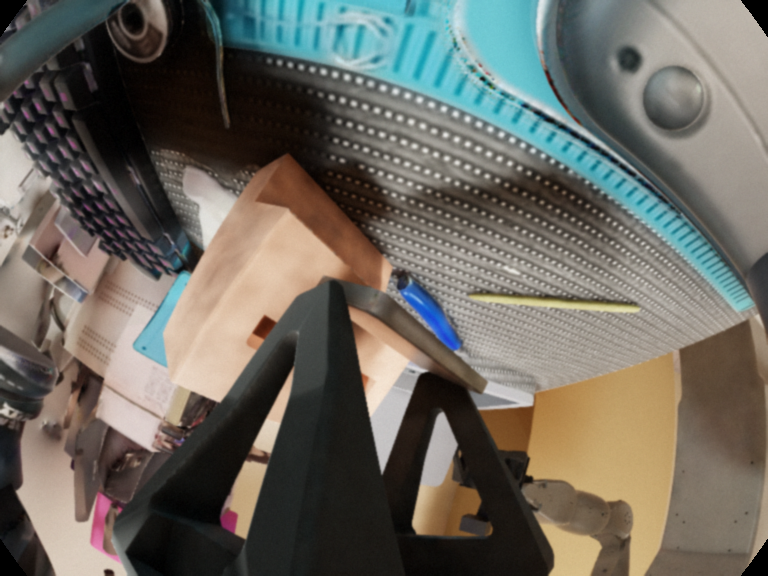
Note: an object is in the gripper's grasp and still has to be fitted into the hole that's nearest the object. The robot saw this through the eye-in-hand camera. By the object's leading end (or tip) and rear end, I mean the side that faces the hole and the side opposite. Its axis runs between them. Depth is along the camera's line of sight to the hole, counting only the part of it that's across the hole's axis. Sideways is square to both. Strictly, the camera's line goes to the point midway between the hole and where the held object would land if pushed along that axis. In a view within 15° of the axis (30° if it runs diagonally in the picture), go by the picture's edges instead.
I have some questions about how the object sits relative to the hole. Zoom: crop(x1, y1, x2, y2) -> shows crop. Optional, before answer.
crop(180, 150, 490, 460)
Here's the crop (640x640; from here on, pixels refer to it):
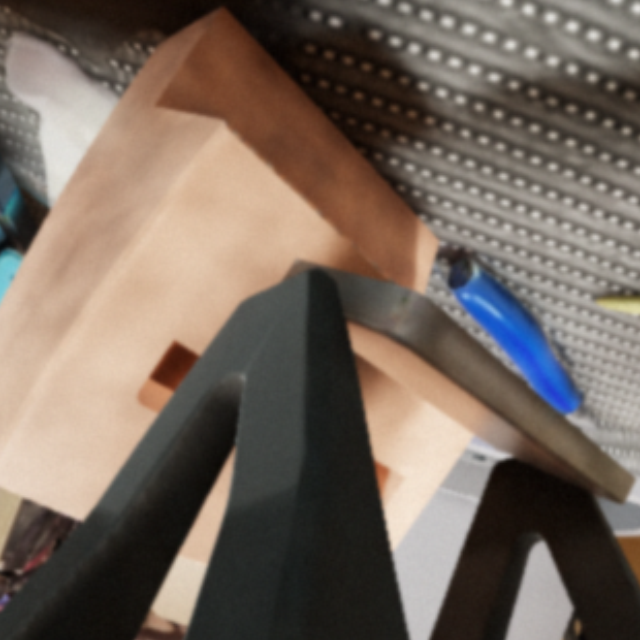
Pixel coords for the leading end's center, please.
[405, 371]
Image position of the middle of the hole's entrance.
[291, 448]
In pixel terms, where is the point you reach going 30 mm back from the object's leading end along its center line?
[555, 430]
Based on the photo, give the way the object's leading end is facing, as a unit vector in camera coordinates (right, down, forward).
[-0.63, -0.15, 0.76]
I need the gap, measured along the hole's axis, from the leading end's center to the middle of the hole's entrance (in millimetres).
13.6 mm
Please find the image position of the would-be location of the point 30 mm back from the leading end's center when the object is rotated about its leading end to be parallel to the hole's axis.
[553, 460]
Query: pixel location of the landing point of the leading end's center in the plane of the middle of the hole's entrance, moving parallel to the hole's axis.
[355, 340]
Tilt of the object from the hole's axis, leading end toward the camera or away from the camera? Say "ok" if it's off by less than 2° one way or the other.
away
